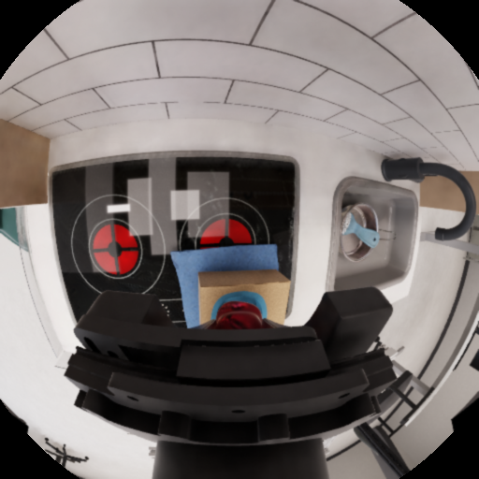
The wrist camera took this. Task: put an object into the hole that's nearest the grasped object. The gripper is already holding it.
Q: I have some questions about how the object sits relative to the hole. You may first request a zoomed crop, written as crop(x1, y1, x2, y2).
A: crop(170, 250, 280, 360)
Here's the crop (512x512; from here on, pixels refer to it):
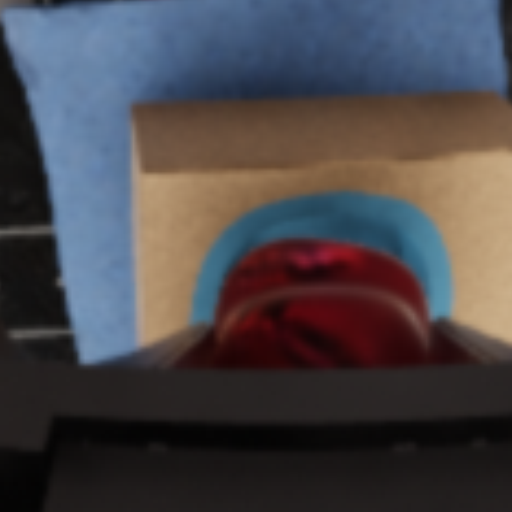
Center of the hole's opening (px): x=324, y=309
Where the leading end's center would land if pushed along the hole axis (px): x=312, y=298
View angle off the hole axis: 36°
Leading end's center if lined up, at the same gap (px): x=331, y=325
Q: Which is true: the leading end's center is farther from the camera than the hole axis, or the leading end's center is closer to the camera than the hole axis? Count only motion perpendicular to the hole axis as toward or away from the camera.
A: Closer
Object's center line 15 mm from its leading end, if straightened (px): x=339, y=358
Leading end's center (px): x=318, y=313
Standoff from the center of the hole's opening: 5.6 mm
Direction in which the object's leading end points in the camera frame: [-0.01, -0.29, 0.96]
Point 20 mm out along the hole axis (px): x=351, y=368
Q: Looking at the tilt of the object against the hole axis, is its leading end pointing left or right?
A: Right
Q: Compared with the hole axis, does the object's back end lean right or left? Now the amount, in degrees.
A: Left, 15°
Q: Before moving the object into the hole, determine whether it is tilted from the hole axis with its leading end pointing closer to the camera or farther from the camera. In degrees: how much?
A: Closer, 1°
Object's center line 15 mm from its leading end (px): x=319, y=366
